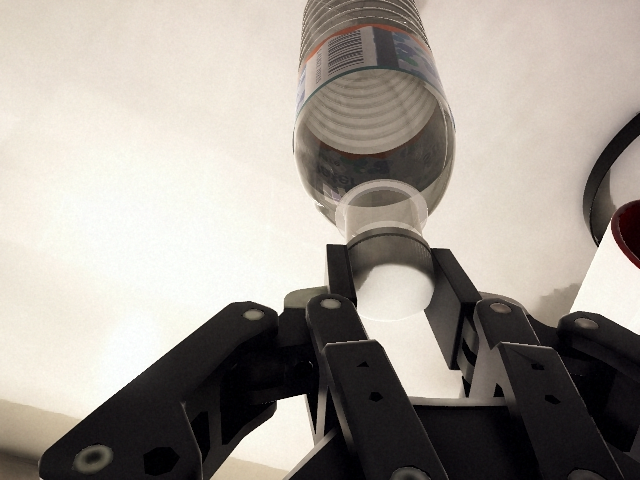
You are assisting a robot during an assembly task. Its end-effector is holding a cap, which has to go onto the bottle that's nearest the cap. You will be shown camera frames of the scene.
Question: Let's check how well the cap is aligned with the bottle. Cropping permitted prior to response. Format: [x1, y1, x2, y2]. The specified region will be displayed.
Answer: [310, 140, 470, 300]
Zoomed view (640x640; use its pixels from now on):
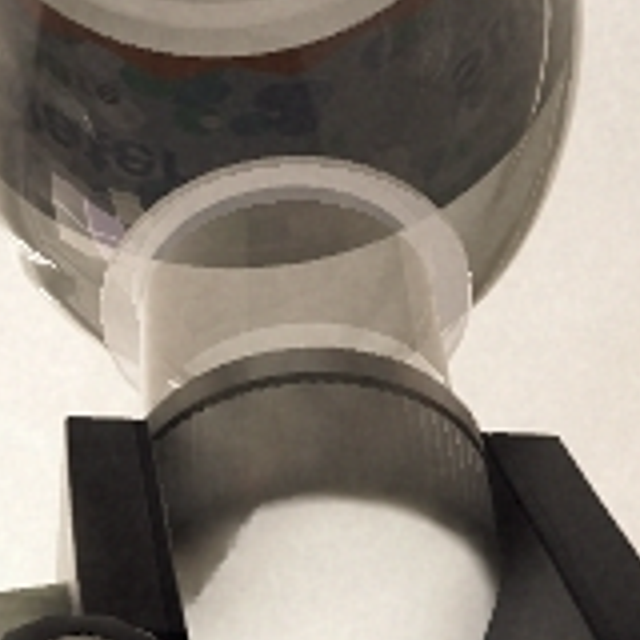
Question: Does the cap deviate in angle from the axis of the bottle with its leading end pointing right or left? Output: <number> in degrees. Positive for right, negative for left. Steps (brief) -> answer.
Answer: Leading end at (302, 480)
10 mm back along its center line: (312, 571)
If it were straight, that would be at (312, 571)
The difference has a component of 0.2 px left
At about 12.67 px/mm, that's 0.2 / 12.67 = 0.0 mm
Its back end leans asin(0.0 / 10) = 0° that way
Answer: 0
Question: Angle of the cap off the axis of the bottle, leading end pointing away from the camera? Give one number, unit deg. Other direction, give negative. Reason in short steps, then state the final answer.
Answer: Leading end at (302, 480)
10 mm back along its center line: (312, 571)
If it were straight, that would be at (312, 571)
The difference has a component of 0.6 px closer to the camera
At about 8.26 px/mm, that's 0.6 / 8.26 = 0.1 mm
Its back end leans asin(0.1 / 10) = 1° that way, so its leading end points farther from the camera
Answer: 1
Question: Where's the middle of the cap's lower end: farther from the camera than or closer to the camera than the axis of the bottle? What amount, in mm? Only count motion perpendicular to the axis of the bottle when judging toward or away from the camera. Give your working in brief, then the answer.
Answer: Leading end at (302, 480), bottle at (286, 315)
Gap along the axis ≈ 15.0 mm
Pushed straight on, it lands at (289, 357)
Its miss has a component of 41.6 px farther from the camera
Scale that way ≈ 8.41 px/mm
Offset = 41.6 / 8.41 = 4.9 mm
Answer: 4.9 mm farther
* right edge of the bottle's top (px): (474, 295)
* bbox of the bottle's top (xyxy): [100, 168, 471, 445]
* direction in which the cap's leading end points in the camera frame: [0.02, -0.69, 0.72]
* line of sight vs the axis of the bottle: 42°
